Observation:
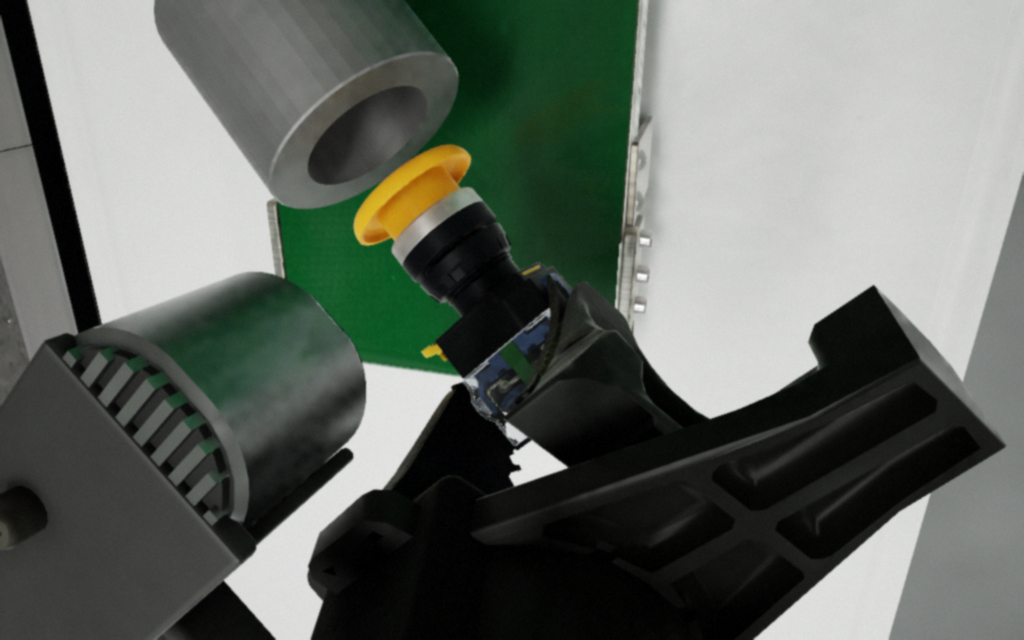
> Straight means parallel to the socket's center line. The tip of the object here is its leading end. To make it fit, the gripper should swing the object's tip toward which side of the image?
Right

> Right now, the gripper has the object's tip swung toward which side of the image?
Left

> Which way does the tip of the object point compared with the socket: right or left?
Left

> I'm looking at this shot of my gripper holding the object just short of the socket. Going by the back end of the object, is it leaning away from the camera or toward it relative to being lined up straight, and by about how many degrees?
Away from the camera, 4°

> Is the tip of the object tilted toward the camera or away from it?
toward

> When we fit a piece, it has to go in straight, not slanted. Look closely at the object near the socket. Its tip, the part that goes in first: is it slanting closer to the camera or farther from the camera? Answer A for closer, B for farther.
A
